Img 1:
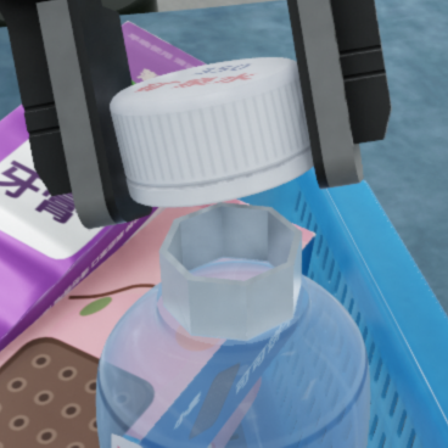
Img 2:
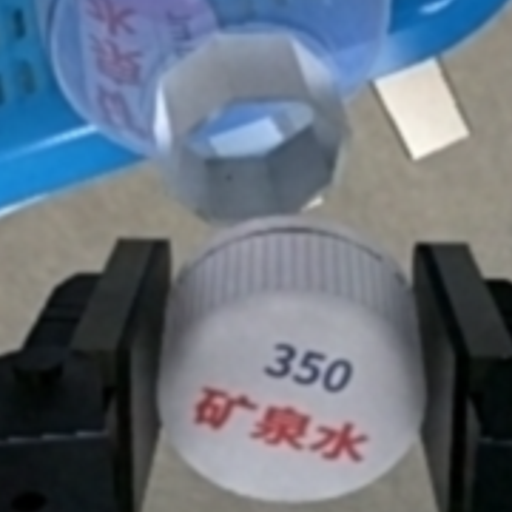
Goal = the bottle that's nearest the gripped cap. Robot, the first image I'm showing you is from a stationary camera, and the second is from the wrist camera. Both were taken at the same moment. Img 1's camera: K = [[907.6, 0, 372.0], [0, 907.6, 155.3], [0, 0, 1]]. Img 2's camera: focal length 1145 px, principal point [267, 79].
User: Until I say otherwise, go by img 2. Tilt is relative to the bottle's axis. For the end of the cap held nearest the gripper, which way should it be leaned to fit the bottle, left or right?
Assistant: right
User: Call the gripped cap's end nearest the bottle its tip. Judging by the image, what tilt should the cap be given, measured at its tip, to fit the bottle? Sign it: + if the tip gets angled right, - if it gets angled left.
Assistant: -9°
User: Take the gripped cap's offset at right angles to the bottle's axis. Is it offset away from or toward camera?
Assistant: Away
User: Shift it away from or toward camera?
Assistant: Toward
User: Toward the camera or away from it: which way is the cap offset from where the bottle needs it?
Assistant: Away
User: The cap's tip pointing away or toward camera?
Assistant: away
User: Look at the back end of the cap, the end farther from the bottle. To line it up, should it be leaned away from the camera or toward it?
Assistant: Away
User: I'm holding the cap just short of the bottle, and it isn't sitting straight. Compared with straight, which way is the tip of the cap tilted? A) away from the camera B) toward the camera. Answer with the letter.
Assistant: A
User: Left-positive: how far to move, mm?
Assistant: -1.6 mm
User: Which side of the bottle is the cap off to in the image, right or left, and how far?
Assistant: Left, 1.6 mm
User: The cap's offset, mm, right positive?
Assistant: -1.6 mm
